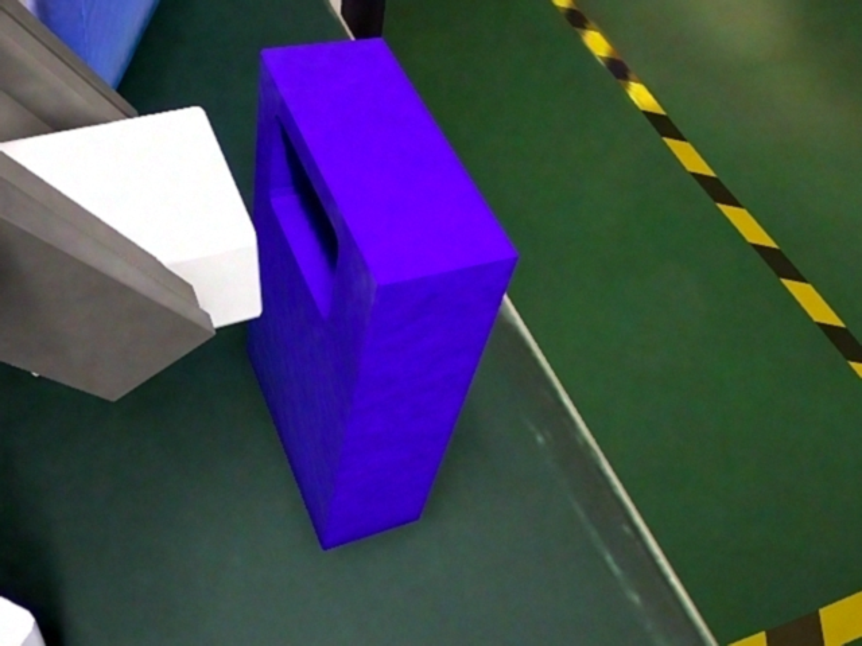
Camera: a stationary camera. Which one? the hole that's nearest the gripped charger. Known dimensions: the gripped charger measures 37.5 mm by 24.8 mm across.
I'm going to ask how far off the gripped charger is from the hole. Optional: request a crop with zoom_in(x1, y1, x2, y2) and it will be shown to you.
zoom_in(0, 0, 490, 490)
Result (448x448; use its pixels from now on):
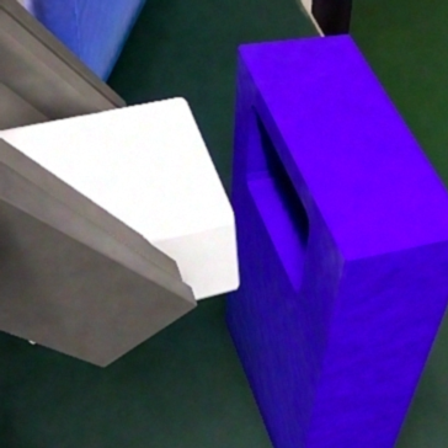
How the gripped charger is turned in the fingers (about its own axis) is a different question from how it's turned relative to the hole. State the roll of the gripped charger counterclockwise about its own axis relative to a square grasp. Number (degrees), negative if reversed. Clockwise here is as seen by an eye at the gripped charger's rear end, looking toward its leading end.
0
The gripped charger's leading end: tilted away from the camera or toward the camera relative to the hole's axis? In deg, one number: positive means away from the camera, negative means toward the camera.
-4
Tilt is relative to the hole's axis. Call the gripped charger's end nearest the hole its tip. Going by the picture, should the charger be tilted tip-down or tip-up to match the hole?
tip-down
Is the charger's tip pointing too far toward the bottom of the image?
No
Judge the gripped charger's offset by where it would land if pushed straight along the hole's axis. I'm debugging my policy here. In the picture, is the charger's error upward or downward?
Upward
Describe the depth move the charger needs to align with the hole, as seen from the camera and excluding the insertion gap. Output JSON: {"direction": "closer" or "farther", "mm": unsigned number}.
{"direction": "farther", "mm": 2.5}
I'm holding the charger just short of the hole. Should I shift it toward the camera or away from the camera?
I should shift it away from the camera.
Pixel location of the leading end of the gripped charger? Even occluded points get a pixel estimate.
x=212, y=192
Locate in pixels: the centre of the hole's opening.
x=274, y=199
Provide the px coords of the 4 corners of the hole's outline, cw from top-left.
x=251, y=99, x=310, y=220, x=298, y=299, x=245, y=181
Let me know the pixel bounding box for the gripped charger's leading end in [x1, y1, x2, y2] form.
[183, 90, 241, 293]
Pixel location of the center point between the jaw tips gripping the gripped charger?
x=112, y=221
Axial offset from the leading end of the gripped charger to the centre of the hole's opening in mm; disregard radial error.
14.0 mm
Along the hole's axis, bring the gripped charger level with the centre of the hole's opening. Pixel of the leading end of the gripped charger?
x=274, y=181
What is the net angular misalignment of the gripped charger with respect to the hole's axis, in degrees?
5 deg
